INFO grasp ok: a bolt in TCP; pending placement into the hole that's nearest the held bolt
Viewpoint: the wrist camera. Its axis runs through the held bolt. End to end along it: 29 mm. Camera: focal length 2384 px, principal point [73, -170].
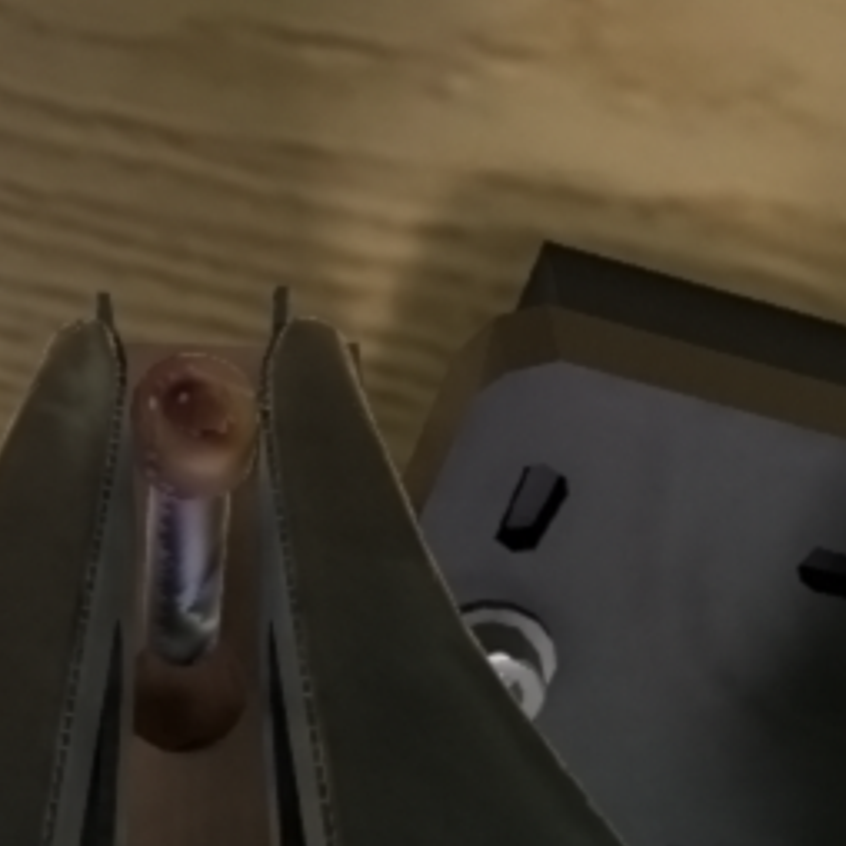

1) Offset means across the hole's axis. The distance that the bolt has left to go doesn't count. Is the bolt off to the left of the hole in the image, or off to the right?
It's off to the right.
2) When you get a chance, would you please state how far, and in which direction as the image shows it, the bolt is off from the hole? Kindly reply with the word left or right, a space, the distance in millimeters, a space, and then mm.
right 0.8 mm
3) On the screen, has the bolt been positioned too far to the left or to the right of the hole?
It has been positioned too far to the right.
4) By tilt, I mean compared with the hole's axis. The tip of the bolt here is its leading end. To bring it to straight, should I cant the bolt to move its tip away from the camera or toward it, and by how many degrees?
Tip toward the camera, 2°
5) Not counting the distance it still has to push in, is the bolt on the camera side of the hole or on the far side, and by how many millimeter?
On the far side, 3.0 mm.
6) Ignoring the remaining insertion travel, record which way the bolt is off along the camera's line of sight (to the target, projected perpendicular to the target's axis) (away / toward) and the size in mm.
Away, 3.0 mm
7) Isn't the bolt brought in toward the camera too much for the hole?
No
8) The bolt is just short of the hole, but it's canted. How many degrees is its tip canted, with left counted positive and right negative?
+9°
